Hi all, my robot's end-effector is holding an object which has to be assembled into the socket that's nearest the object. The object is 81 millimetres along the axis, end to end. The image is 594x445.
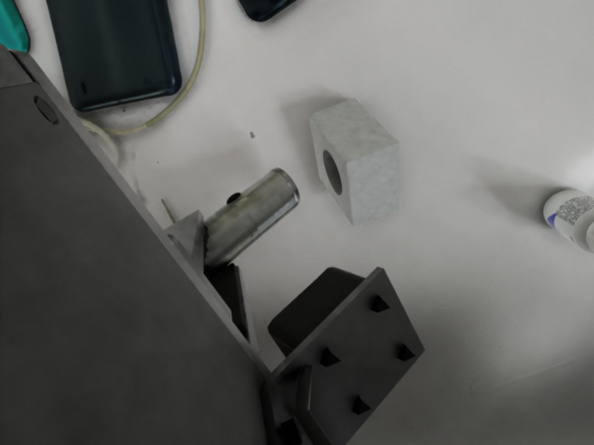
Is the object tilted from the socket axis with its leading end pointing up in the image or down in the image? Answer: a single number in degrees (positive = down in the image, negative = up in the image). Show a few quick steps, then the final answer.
Leading end at (286, 187)
30 mm back along its center line: (238, 223)
If it were straight, that would be at (227, 210)
The difference has a component of 16.1 px down in the image
At about 2.17 px/mm, that's 16.1 / 2.17 = 7.4 mm
Its tail end leans asin(7.4 / 30) = 14° that way, so its leading end points up in the image
So: -14

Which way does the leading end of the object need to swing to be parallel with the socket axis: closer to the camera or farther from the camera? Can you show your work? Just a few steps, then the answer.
If it were straight, the object would be seen about 82° from end-on
It's seen about 66° from end-on
Its tail end leans 82 - 66 = 16° closer to the camera, so its leading end points farther from the camera
So: closer

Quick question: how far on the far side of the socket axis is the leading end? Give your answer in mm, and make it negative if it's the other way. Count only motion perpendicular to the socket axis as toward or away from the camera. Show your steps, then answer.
Leading end at (286, 187), socket at (332, 173)
Gap along the axis ≈ 23.7 mm
Pushed straight in, it lands at (331, 169)
Its miss has a component of 0.0 px closer to the camera
Scale that way ≈ 0.51 px/mm
Offset = 0.0 / 0.51 = 0.0 mm
So: 0.0
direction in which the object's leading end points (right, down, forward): [0.72, -0.58, 0.38]
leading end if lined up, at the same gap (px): (287, 190)
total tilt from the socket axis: 22°
